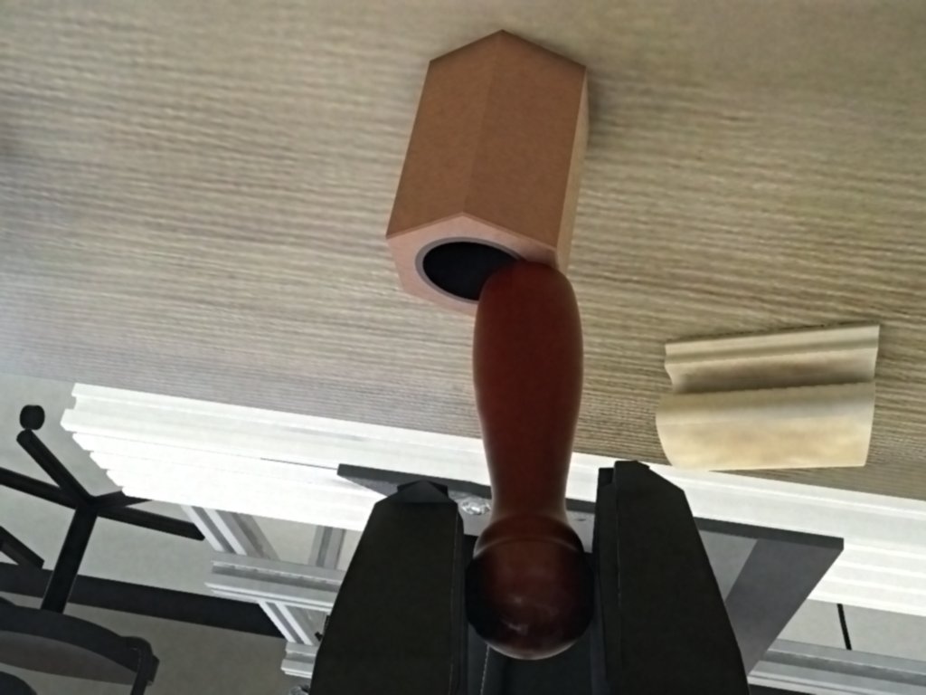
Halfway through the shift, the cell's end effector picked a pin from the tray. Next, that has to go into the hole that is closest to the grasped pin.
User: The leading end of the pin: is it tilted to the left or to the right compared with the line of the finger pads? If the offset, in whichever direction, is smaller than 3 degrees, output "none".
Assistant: none
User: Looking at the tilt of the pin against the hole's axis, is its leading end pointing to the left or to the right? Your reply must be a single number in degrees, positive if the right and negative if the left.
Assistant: -6
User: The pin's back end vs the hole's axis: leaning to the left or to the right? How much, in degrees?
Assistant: 6 degrees right
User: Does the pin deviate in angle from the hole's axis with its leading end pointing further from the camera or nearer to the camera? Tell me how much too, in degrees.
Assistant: 21 degrees further
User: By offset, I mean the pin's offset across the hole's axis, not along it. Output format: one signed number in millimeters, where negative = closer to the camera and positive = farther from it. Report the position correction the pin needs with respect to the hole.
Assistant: 1
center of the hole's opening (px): (475, 272)
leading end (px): (527, 296)
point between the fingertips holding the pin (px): (528, 527)
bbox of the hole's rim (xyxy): [422, 241, 528, 301]
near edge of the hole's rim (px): (479, 243)
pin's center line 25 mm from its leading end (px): (528, 393)
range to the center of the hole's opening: 19.9 cm
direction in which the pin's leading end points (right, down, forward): [0.04, -0.66, 0.75]
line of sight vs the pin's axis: 39 degrees
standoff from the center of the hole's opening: 4 mm
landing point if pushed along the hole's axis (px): (530, 278)
